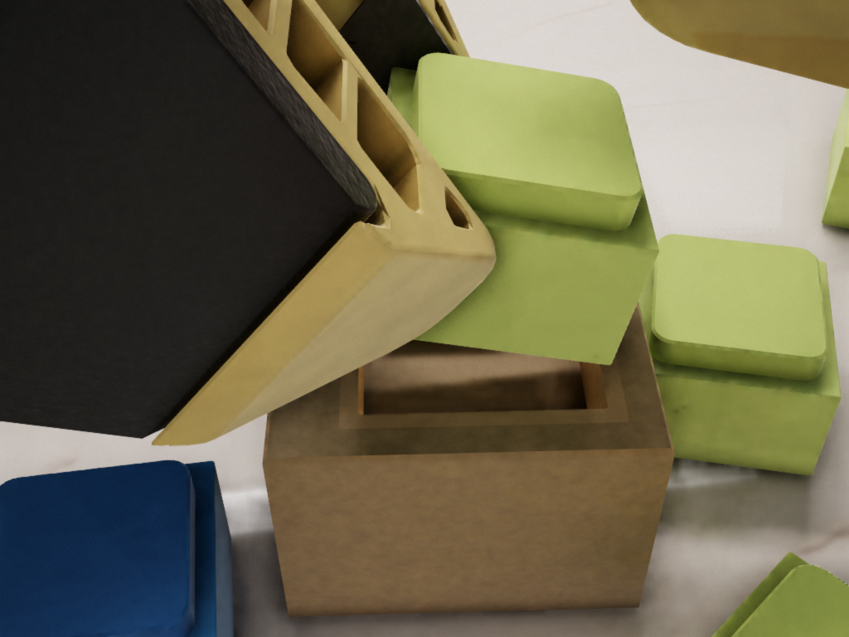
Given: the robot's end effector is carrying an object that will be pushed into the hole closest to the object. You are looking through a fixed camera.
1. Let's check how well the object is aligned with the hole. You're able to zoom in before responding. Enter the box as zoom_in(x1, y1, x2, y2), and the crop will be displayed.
zoom_in(210, 30, 730, 550)
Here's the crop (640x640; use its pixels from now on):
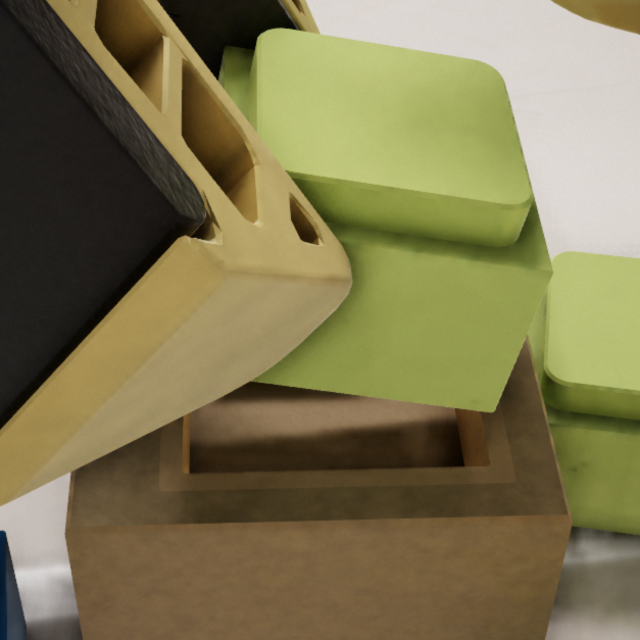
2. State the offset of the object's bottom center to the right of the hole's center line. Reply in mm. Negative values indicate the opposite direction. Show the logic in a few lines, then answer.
Bottom at (336, 293), hole at (327, 361)
Gap along the axis ≈ 8.8 mm
Pushed straight in, it lands at (334, 351)
Its miss has a component of 6.6 px to the right
Scale that way ≈ 8.79 px/mm
Offset = 6.6 / 8.79 = 0.8 mm
Final answer: 0.8
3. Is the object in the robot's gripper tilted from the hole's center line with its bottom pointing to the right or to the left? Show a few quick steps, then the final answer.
Bottom at (336, 293)
20 mm back along its center line: (380, 143)
If it were straight, that would be at (342, 142)
The difference has a component of 38.1 px to the right
At about 10.03 px/mm, that's 38.1 / 10.03 = 3.8 mm
Its back end leans asin(3.8 / 20) = 11° that way, so its bottom points to the left
Final answer: left
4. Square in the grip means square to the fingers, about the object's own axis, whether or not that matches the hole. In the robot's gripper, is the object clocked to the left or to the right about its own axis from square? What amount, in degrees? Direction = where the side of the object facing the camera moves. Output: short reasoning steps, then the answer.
Across its bottom, its midline runs from (193, 273) to (476, 312)
Square in the fingers, that would run from (193, 274) to (475, 311)
So it's rolled about 1° to the left
Final answer: left, 1°
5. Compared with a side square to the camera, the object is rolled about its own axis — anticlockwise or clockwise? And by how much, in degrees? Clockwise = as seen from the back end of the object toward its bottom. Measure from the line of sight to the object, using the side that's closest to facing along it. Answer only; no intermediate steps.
anticlockwise, 13°
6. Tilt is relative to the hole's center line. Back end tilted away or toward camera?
away
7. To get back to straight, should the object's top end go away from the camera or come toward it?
Toward
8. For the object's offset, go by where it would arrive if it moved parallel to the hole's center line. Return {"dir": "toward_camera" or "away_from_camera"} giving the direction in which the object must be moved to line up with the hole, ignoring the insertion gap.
{"dir": "toward_camera"}
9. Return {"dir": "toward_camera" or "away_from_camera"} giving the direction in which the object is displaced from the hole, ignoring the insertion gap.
{"dir": "away_from_camera"}
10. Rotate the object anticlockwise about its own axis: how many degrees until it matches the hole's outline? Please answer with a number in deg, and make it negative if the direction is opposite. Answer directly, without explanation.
1
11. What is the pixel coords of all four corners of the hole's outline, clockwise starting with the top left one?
(186, 272), (452, 266), (490, 466), (182, 473)
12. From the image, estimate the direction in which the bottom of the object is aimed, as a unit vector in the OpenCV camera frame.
[-0.18, 0.72, 0.67]
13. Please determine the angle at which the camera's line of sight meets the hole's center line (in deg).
46°
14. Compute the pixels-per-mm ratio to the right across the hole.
8.8
